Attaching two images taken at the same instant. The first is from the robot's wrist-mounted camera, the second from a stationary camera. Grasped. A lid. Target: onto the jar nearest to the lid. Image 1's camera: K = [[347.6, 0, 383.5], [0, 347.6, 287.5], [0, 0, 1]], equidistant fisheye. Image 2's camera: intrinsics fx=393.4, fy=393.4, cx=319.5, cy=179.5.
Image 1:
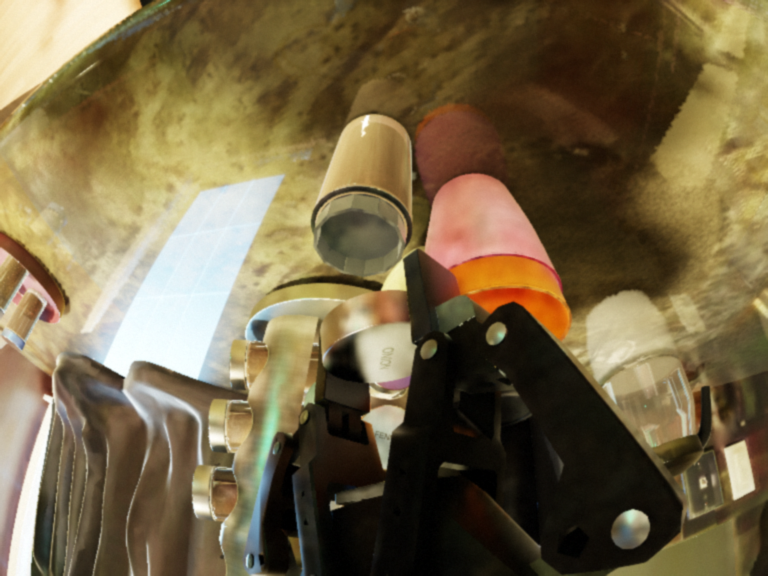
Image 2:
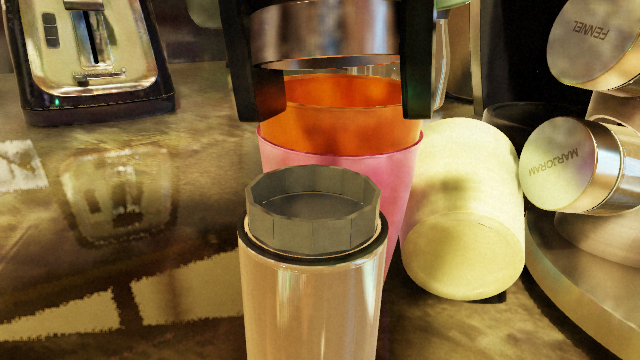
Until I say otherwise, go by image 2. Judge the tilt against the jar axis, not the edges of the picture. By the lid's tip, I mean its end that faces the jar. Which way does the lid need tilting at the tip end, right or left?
Left
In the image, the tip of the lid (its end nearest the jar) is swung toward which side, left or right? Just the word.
right
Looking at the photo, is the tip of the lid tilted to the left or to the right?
To the right.
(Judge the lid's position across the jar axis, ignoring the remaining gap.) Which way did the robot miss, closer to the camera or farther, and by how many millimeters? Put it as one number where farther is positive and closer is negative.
+14.1 mm
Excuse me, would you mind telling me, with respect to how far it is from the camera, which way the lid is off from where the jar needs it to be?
Too far from the camera
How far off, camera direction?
14.1 mm too far from the camera.
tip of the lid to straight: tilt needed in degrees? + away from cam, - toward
+12°
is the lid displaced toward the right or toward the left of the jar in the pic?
toward the right
